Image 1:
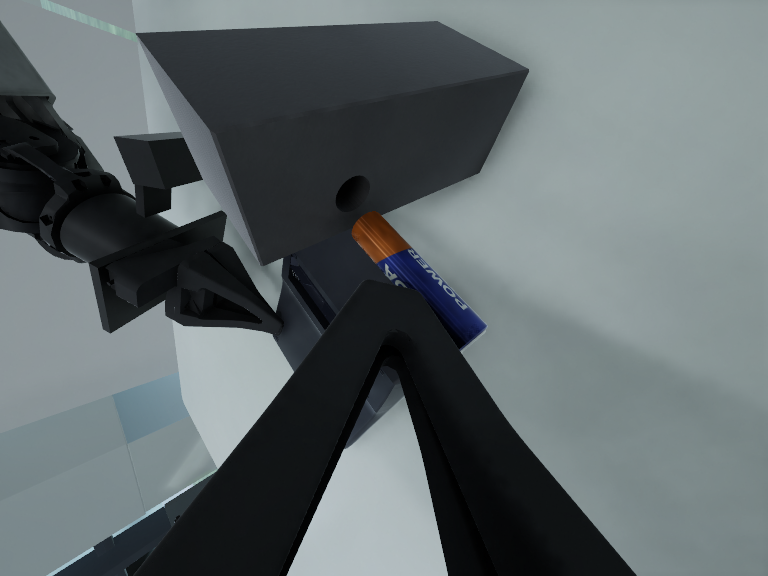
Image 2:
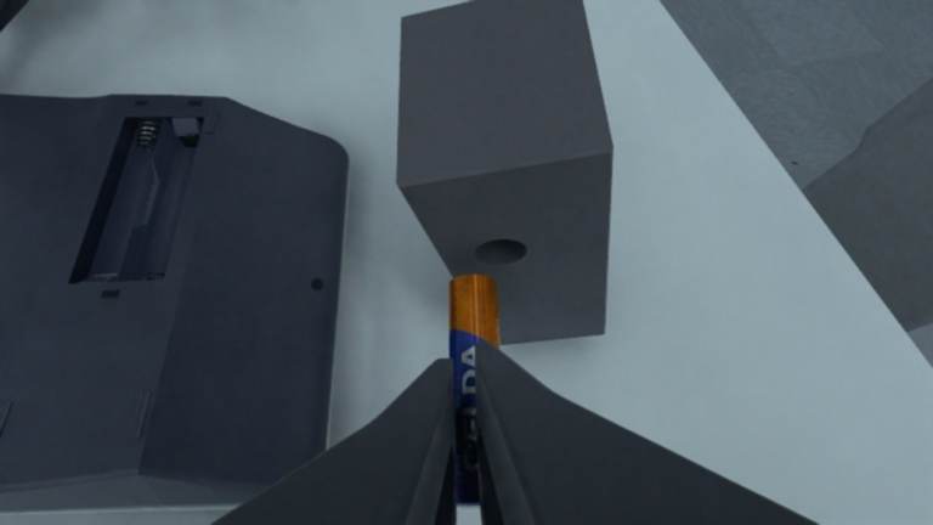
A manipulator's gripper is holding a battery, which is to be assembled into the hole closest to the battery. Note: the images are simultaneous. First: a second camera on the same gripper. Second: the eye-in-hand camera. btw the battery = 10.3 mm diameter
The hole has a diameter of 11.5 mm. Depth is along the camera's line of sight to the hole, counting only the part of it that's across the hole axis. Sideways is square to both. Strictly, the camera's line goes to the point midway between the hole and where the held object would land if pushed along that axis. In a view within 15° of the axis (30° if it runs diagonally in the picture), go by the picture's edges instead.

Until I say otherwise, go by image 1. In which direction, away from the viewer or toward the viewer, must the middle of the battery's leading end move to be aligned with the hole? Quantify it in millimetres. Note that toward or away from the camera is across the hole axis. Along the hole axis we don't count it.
toward, 5.6 mm
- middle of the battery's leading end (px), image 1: (363, 222)
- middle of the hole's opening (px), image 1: (353, 194)
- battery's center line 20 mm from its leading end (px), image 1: (407, 270)
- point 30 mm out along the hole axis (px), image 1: (425, 268)
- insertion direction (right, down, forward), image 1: [-0.61, -0.71, 0.36]
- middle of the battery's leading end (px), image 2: (472, 278)
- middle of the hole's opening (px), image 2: (500, 252)
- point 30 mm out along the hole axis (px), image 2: (511, 392)
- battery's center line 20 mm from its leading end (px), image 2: (475, 370)
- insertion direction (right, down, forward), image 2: [-0.04, -0.89, 0.45]
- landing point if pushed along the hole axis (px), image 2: (471, 257)
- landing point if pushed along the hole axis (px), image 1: (353, 212)
